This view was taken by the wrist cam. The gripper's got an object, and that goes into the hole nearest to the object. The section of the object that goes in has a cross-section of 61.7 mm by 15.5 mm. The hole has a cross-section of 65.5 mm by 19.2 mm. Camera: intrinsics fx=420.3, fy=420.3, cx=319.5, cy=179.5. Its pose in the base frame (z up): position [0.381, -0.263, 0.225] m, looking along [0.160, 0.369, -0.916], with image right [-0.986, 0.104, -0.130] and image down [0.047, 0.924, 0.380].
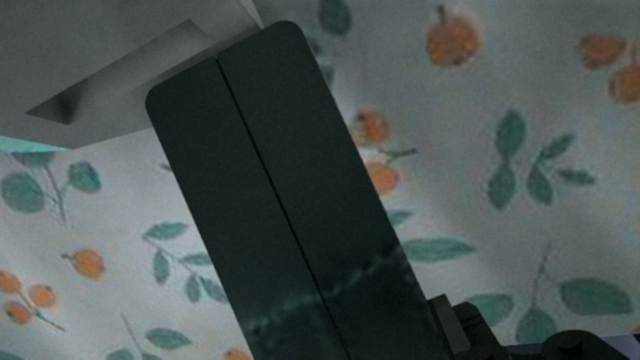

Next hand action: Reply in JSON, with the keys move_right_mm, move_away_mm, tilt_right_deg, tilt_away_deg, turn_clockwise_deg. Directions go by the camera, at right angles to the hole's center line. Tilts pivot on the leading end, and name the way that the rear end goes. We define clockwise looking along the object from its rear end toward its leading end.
{"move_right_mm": -34.0, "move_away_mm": -1.2, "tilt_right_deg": -1, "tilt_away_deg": -6, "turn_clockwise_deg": -1}
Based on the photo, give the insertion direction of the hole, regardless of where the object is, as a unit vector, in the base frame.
[0.38, -0.82, -0.43]
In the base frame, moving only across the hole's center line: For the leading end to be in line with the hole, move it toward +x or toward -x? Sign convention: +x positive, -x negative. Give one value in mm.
29.4
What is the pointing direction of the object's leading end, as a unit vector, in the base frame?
[0.37, -0.87, -0.34]
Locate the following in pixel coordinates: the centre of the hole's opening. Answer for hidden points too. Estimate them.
x=123, y=77
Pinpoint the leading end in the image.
x=222, y=60
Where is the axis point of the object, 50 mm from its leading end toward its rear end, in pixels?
x=278, y=185
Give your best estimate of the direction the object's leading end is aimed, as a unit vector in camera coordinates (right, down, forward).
[-0.41, -0.91, 0.05]
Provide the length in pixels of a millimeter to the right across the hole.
3.0
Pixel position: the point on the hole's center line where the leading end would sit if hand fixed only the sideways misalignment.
x=128, y=89
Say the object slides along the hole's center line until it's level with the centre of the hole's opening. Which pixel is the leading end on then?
x=217, y=48
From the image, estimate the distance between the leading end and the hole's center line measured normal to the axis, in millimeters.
34.1 mm
